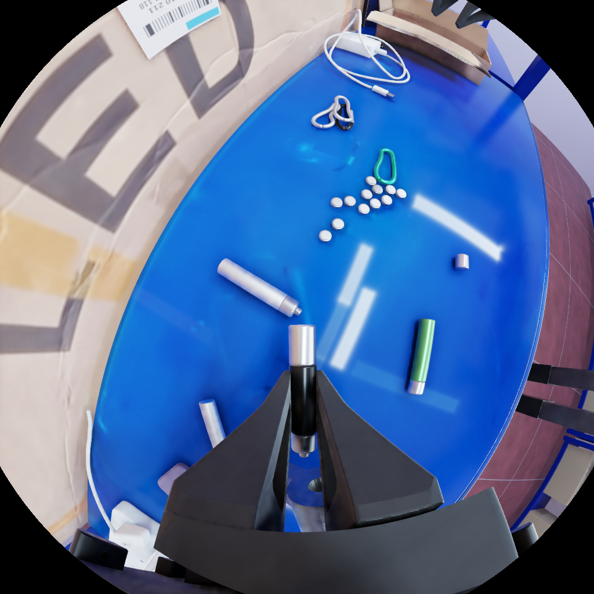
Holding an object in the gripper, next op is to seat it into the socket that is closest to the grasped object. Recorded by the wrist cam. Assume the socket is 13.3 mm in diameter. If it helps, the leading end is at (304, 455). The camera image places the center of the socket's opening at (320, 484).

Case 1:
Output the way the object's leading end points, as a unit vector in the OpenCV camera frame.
[0.02, 0.99, -0.14]
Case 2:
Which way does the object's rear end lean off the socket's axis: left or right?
right
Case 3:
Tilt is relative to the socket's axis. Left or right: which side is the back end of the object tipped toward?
Right
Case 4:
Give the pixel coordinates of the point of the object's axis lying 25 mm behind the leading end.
(303, 410)
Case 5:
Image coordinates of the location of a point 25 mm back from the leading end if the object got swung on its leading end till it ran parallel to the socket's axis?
(292, 411)
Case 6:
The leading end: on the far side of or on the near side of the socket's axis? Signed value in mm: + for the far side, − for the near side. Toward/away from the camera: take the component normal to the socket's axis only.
-1
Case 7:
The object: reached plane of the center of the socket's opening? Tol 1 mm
no
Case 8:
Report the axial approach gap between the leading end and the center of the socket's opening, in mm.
22
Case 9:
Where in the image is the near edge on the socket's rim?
(322, 491)
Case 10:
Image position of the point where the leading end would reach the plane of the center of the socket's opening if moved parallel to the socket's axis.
(313, 487)
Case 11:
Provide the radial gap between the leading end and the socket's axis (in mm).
4
